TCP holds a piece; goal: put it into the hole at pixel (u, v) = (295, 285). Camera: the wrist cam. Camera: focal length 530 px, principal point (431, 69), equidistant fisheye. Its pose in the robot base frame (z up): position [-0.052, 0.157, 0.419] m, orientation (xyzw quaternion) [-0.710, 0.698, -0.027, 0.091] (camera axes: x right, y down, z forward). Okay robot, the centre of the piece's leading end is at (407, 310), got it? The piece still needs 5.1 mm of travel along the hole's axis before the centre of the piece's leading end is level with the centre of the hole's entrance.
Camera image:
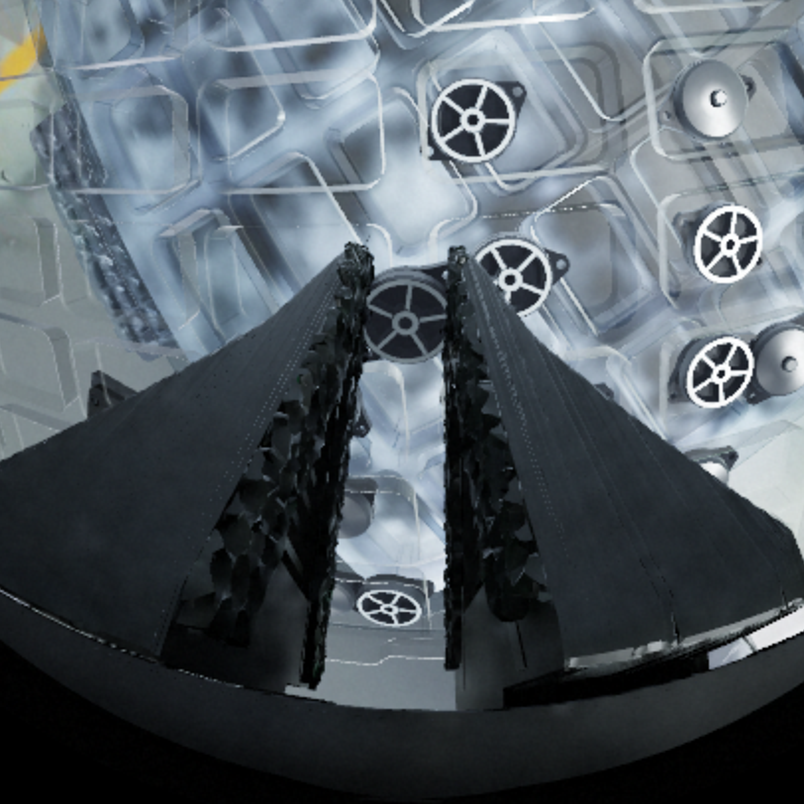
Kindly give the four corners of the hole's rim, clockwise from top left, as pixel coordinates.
(204, 225), (387, 222), (397, 344), (216, 337)

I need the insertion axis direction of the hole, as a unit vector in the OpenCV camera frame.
[0.09, 0.17, 0.98]

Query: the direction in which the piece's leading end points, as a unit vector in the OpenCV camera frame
[0.01, 0.08, 1.00]

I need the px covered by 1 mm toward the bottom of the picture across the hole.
4.4

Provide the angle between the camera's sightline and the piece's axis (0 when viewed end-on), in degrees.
22°

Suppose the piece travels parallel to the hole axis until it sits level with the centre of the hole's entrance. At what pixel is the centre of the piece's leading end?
(410, 303)

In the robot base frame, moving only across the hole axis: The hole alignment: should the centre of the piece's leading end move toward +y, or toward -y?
+y

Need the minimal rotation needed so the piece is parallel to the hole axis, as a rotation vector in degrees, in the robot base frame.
[-5, 5, 0]

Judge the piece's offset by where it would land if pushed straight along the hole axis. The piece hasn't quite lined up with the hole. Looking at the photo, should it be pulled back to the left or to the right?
It should be pulled back to the left.

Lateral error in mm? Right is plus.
24.8 mm

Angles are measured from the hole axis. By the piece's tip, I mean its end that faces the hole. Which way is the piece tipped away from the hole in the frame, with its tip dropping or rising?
rising

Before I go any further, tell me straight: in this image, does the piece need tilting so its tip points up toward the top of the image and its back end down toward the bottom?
No

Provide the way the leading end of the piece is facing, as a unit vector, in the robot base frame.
[0.09, 0.08, -0.99]

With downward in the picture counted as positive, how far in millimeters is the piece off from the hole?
+2.4 mm

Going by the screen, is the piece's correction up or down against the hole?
The correction is up on the screen.

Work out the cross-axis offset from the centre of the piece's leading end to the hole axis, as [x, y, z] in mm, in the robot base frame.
[1.8, 24.9, 0.0]

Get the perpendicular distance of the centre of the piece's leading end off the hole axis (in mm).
24.9 mm
